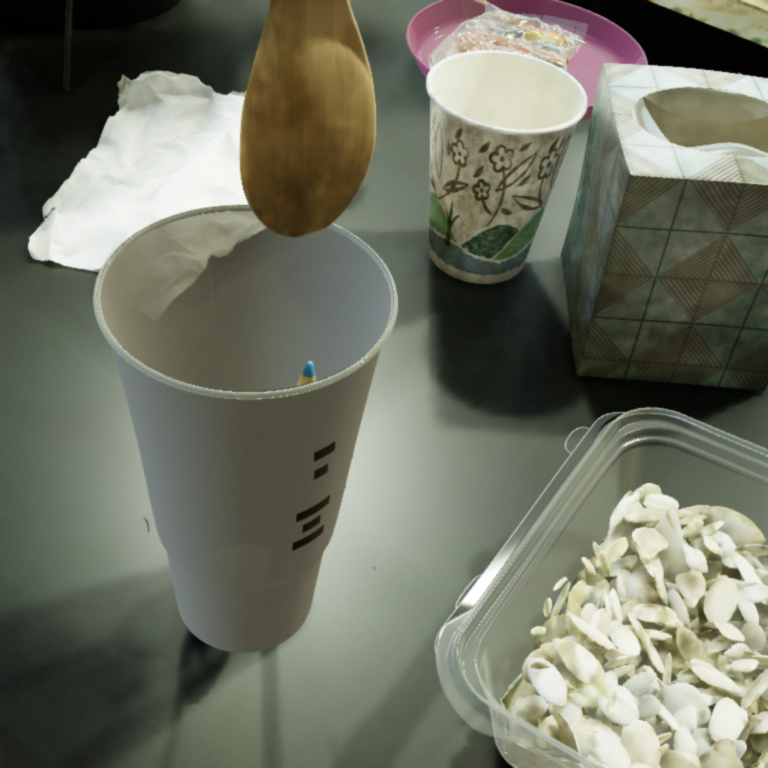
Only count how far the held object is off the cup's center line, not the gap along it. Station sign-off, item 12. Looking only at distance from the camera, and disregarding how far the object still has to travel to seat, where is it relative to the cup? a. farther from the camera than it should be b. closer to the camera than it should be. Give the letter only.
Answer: a

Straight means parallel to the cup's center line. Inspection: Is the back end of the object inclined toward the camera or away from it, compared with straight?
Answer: The back end is inclined 1.5° toward the camera.

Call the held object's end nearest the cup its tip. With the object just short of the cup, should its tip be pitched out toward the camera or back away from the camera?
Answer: Out toward the camera

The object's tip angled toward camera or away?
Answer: away

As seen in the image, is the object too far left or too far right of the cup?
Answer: Too far right

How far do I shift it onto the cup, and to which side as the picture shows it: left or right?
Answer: 19.2 mm to the left

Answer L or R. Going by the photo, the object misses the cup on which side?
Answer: R

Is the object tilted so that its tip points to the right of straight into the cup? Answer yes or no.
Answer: yes

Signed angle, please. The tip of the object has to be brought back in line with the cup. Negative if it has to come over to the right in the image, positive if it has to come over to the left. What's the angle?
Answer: 3.9°

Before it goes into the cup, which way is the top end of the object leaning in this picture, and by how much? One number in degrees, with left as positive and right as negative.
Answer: 3.9°
